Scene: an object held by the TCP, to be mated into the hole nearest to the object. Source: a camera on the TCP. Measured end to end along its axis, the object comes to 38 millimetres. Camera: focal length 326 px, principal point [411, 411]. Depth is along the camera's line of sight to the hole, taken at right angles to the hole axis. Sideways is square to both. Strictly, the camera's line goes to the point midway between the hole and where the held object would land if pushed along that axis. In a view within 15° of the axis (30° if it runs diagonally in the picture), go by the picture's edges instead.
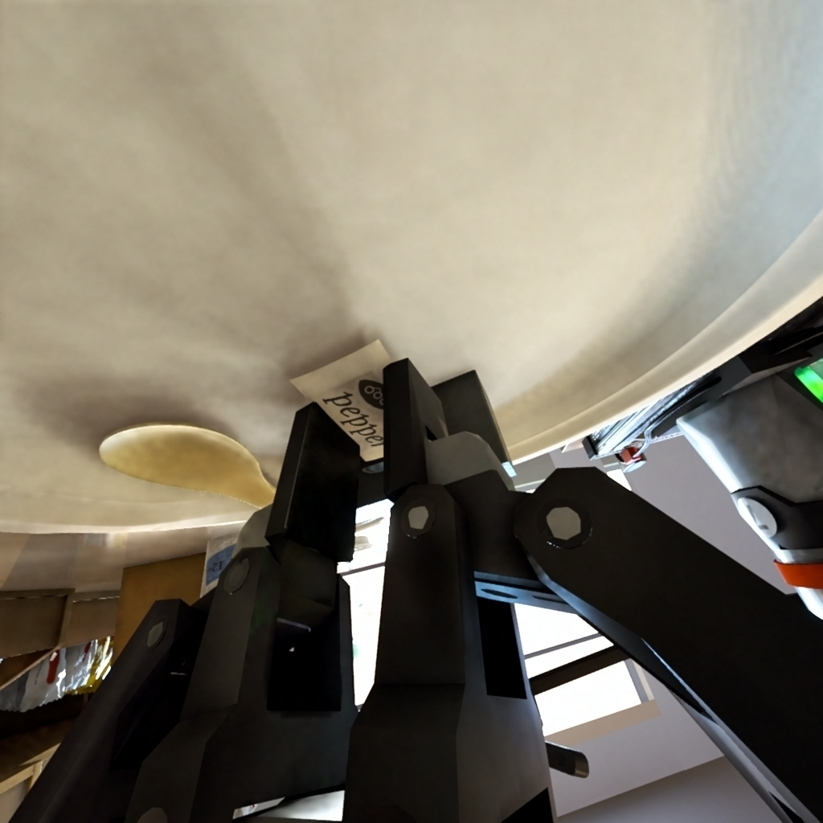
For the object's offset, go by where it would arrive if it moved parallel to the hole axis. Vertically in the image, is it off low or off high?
High
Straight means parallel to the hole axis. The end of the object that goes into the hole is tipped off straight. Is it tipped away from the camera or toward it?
toward
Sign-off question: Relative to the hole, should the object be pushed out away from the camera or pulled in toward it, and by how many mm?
Out away from the camera, 3 mm
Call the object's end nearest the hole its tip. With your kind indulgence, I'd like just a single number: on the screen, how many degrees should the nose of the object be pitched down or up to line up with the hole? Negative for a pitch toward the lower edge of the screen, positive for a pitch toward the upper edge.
+17°
